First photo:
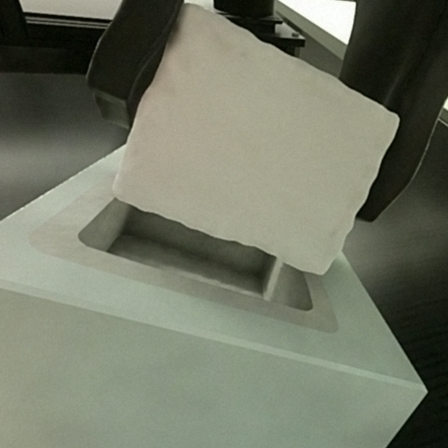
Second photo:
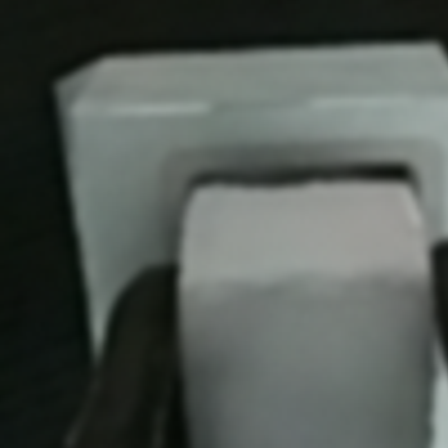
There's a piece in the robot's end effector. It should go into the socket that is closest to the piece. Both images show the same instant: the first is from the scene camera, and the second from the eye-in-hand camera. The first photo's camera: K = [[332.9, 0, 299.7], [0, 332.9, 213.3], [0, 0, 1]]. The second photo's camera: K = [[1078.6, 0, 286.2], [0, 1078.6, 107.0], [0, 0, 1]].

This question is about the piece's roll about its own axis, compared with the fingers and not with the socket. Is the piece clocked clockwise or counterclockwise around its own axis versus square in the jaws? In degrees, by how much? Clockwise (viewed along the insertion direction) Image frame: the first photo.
Clockwise, 7°
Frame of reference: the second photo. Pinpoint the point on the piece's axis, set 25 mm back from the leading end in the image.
(304, 368)
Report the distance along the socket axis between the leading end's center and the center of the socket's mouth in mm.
4.9 mm
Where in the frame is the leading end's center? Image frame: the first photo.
(229, 214)
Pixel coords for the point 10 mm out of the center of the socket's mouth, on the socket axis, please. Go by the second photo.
(307, 300)
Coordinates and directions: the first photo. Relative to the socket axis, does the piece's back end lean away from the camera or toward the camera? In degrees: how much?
Away, 5°
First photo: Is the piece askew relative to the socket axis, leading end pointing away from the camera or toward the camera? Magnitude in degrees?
Toward, 5°
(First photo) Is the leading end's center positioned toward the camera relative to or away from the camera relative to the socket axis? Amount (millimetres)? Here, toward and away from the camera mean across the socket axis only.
Toward, 1.7 mm
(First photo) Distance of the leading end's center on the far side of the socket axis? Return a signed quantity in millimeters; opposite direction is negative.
-1.7
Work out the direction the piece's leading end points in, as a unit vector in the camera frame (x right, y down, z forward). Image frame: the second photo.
[-0.01, -0.35, 0.94]
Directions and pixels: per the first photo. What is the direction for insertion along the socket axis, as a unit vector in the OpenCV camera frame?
[-0.44, 0.86, 0.26]
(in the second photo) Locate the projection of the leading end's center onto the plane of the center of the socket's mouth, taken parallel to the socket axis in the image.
(299, 262)
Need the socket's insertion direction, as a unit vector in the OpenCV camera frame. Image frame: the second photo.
[-0.01, -0.28, 0.96]
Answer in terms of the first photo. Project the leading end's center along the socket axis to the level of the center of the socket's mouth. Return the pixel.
(219, 236)
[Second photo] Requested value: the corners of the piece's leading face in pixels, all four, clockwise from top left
(186, 181), (411, 175), (408, 363), (198, 368)
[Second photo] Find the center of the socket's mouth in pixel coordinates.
(305, 272)
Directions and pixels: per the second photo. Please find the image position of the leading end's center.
(300, 275)
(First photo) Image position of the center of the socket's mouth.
(215, 231)
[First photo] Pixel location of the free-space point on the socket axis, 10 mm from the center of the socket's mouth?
(236, 185)
